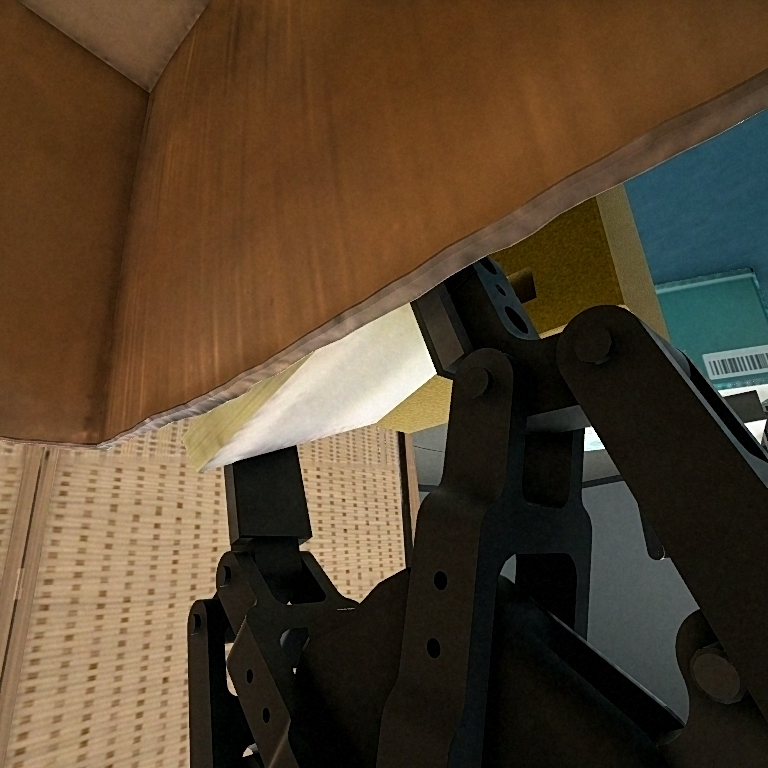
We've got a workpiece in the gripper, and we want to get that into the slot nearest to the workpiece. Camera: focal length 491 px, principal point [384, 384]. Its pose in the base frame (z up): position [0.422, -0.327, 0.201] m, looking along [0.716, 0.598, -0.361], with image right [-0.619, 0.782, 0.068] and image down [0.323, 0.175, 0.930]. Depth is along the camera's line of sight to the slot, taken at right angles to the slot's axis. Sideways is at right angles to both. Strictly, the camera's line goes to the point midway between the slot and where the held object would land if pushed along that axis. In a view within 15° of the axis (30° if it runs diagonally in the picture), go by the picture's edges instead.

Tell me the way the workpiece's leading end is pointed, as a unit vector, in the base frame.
[0.18, 0.92, -0.33]

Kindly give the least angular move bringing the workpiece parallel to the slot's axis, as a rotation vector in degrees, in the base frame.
[19, -3, 2]

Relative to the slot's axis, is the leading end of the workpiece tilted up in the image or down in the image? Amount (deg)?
14 degrees up

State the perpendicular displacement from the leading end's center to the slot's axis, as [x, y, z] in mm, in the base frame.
[-1.2, 0.2, -16.2]

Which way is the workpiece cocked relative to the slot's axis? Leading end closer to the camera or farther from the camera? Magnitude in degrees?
14 degrees farther

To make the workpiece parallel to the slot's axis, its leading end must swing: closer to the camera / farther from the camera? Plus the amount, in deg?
14 degrees closer

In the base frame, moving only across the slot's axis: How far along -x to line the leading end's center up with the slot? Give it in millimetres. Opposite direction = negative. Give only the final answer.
1.2

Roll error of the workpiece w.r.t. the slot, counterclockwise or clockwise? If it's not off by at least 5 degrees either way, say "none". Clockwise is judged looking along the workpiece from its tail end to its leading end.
counterclockwise

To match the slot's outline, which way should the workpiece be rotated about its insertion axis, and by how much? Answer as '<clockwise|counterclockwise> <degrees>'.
clockwise 18

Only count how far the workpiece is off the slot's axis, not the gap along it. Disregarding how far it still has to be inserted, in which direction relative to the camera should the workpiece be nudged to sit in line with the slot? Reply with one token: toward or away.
away

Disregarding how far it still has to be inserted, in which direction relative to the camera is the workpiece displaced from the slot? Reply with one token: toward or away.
toward

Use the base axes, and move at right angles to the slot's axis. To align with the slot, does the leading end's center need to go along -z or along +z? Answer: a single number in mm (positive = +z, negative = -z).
-16.2

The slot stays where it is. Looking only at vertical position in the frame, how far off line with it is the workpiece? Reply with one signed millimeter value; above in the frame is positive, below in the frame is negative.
-13.0 mm

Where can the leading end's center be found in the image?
[432, 357]

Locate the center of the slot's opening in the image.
[442, 322]

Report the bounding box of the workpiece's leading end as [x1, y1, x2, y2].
[362, 276, 521, 423]

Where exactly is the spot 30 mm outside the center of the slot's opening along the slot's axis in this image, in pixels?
[388, 293]

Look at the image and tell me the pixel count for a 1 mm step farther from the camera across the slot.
2.0

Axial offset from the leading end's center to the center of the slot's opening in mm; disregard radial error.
7.3 mm

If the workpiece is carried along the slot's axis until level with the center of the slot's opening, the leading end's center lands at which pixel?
[444, 362]

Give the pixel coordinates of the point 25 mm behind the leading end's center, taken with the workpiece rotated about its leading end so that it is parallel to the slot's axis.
[384, 336]
